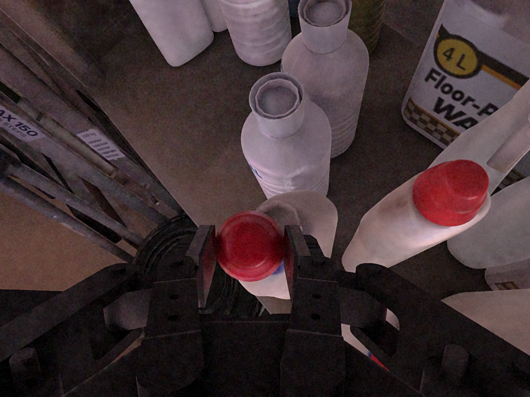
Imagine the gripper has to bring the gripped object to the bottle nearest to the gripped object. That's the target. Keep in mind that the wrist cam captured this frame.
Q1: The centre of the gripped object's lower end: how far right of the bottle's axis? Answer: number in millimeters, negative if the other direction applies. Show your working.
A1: Leading end at [250, 245], bottle at [274, 224]
Gap along the axis ≈ 13.2 mm
Pushed straight on, it lands at [255, 249]
Its miss has a component of 19.6 px left
Scale that way ≈ 1.83 px/mm
Offset = 19.6 / 1.83 = 10.7 mm
Answer: -10.7
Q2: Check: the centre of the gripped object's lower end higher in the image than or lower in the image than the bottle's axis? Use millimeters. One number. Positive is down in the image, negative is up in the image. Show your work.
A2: Leading end at [250, 245], bottle at [274, 224]
Gap along the axis ≈ 13.2 mm
Pushed straight on, it lands at [255, 249]
Its miss has a component of 24.8 px down in the image
Scale that way ≈ 1.83 px/mm
Offset = 24.8 / 1.83 = 13.6 mm
Answer: +13.6
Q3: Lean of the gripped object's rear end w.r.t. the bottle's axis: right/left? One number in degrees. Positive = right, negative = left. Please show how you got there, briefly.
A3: Leading end at [250, 245]
20 mm back along its center line: [248, 245]
If it were straight, that would be at [240, 238]
The difference has a component of 7.6 px right
At about 2.22 px/mm, that's 7.6 / 2.22 = 3.4 mm
Its rear end leans asin(3.4 / 20) = 10° that way, so its leading end points left
Answer: +10
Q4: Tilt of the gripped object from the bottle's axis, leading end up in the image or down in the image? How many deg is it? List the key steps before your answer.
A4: Leading end at [250, 245]
20 mm back along its center line: [248, 245]
If it were straight, that would be at [240, 238]
The difference has a component of 6.9 px down in the image
At about 2.26 px/mm, that's 6.9 / 2.26 = 3.1 mm
Its rear end leans asin(3.1 / 20) = 9° that way, so its leading end points up in the image
Answer: 9° up
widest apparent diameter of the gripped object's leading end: 71 px
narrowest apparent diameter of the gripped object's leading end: 70 px
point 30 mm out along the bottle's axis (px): [265, 210]
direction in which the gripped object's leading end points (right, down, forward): [-0.01, 0.14, 0.99]
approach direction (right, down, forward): [0.16, 0.29, 0.94]
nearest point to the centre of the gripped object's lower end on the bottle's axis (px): [271, 218]
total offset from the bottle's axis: 17.2 mm
